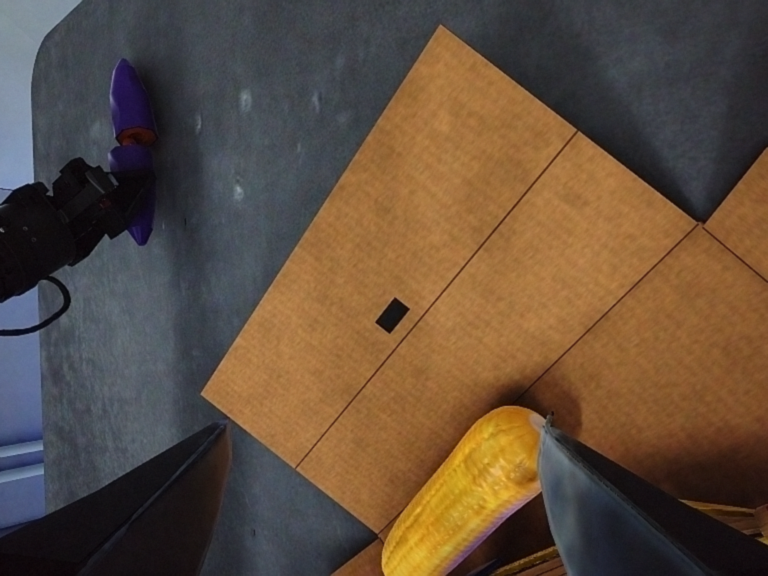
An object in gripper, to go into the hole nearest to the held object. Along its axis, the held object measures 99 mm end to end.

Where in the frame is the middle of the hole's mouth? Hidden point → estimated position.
(137, 138)
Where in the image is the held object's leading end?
(128, 138)
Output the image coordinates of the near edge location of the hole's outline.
(136, 132)
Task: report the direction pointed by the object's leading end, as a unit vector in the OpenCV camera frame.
[-0.20, -0.95, 0.21]
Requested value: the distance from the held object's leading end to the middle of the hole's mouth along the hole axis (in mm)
1 mm
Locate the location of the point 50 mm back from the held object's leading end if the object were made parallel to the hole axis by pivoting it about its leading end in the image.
(138, 188)
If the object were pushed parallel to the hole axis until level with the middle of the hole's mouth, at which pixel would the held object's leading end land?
(128, 137)
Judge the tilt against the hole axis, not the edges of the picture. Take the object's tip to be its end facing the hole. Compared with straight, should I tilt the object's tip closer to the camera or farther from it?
Farther from the camera.
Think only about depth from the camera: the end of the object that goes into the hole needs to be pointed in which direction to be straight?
Away from the camera
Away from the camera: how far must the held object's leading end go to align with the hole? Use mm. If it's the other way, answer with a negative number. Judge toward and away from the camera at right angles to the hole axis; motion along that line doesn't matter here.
1
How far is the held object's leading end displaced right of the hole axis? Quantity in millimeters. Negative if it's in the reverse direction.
-7
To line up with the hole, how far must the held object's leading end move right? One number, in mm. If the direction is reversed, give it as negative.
7
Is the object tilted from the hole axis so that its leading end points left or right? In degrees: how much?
Right, 3°
